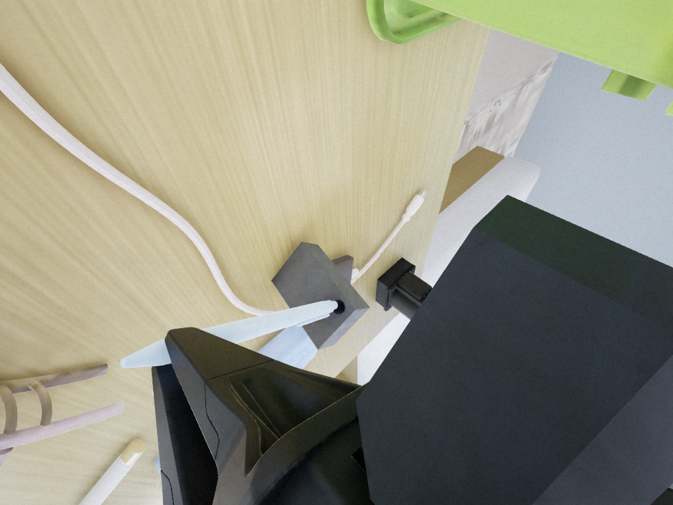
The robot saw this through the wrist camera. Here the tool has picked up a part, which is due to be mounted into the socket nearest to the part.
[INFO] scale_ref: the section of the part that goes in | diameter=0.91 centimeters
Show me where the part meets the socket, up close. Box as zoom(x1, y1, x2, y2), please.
zoom(270, 250, 370, 350)
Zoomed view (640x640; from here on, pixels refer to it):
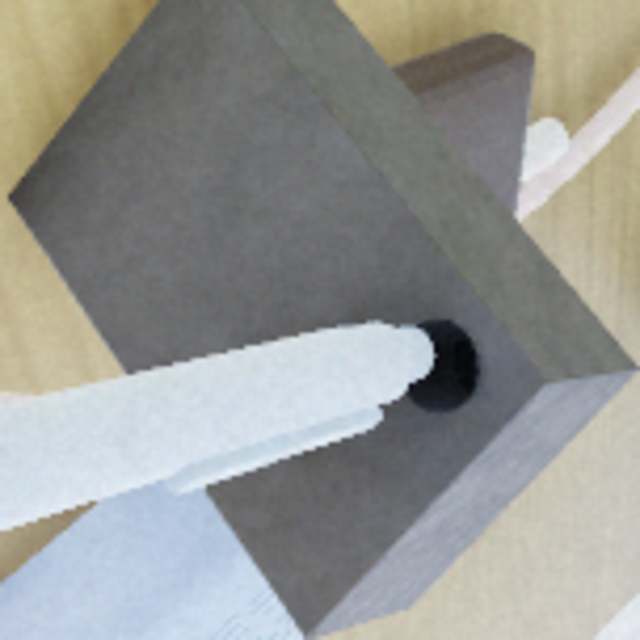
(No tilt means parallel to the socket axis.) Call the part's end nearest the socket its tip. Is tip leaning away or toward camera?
away
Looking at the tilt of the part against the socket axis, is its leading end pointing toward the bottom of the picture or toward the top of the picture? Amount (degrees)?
4 degrees up
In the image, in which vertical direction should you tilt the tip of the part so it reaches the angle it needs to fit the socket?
Down
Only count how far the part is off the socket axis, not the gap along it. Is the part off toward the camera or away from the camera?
away from the camera
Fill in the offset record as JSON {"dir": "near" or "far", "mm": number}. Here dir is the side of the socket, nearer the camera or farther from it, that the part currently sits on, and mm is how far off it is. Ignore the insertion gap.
{"dir": "far", "mm": 2.7}
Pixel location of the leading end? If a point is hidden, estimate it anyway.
(410, 353)
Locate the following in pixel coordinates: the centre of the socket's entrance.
(437, 366)
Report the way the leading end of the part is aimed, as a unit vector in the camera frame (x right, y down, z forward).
[0.45, 0.03, 0.89]
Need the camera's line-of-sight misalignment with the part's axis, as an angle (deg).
28
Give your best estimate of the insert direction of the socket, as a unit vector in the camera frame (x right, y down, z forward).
[0.54, 0.08, 0.84]
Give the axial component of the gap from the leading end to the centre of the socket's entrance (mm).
1.5
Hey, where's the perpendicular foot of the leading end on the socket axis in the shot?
(431, 366)
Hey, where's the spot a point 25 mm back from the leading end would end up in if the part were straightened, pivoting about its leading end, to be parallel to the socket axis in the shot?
(284, 368)
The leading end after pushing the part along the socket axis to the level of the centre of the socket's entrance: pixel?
(417, 352)
